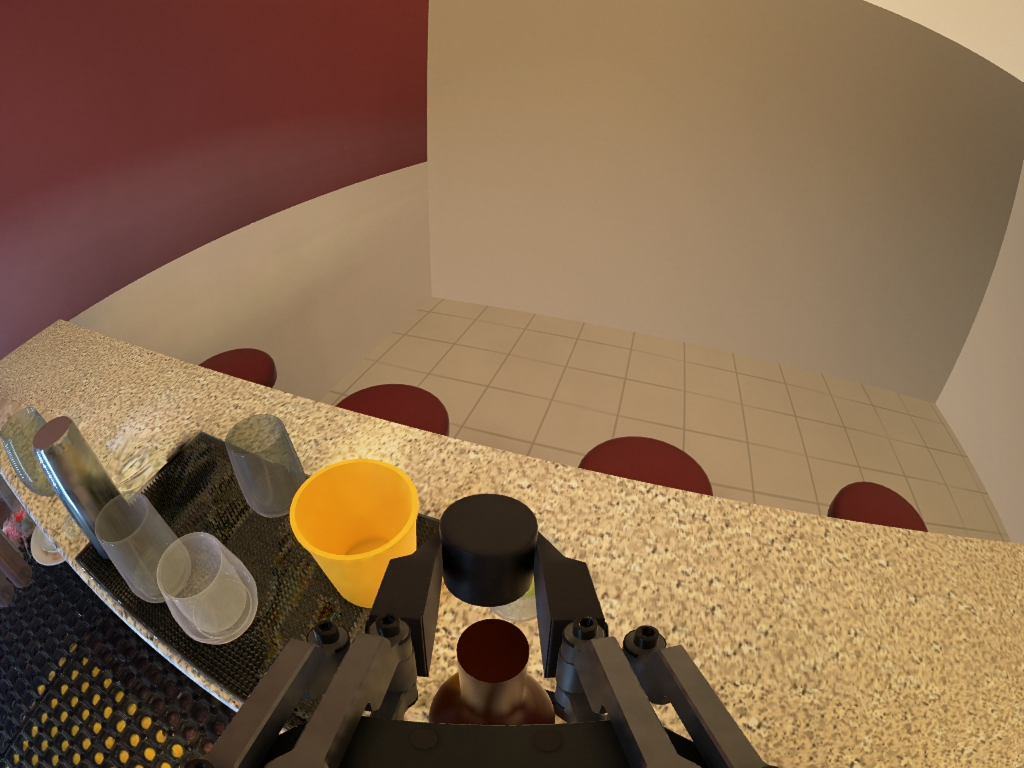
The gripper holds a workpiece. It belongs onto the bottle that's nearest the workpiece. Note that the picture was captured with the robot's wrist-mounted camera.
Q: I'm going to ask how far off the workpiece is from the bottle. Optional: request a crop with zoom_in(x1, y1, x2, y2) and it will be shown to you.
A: zoom_in(350, 460, 620, 730)
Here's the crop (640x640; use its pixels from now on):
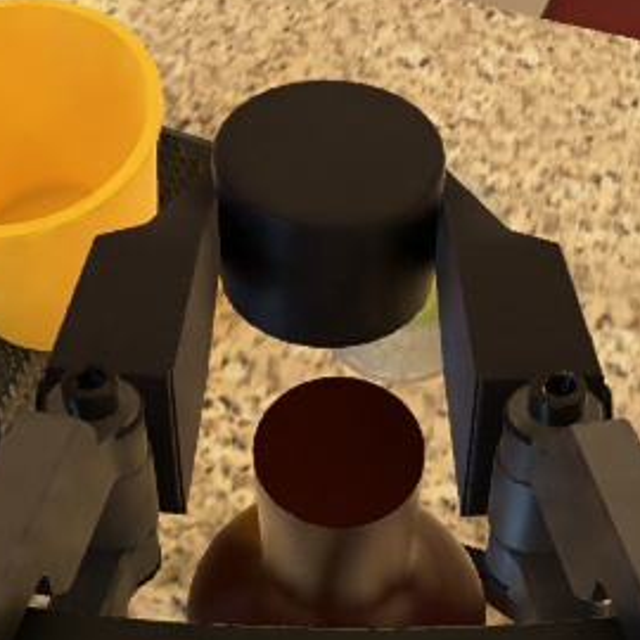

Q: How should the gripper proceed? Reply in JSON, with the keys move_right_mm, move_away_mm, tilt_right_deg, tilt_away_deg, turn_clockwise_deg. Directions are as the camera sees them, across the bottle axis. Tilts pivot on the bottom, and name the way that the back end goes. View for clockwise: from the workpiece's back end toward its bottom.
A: {"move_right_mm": 2.0, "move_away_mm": -14.8, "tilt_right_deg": 0, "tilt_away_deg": -12, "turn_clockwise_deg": 0}

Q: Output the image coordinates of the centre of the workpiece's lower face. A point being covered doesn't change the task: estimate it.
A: (327, 268)

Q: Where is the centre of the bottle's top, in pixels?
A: (338, 448)

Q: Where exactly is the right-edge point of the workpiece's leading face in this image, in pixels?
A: (434, 269)

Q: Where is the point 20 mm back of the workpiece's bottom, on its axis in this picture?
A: (328, 165)

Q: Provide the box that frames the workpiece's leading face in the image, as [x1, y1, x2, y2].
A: [220, 198, 433, 348]

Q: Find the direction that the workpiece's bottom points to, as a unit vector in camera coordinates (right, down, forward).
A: [-0.04, 0.92, 0.38]

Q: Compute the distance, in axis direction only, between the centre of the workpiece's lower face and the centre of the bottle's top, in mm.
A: 33.5 mm

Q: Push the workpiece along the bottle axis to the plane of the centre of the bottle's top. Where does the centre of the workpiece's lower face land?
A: (327, 369)

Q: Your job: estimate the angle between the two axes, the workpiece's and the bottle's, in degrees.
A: 12°
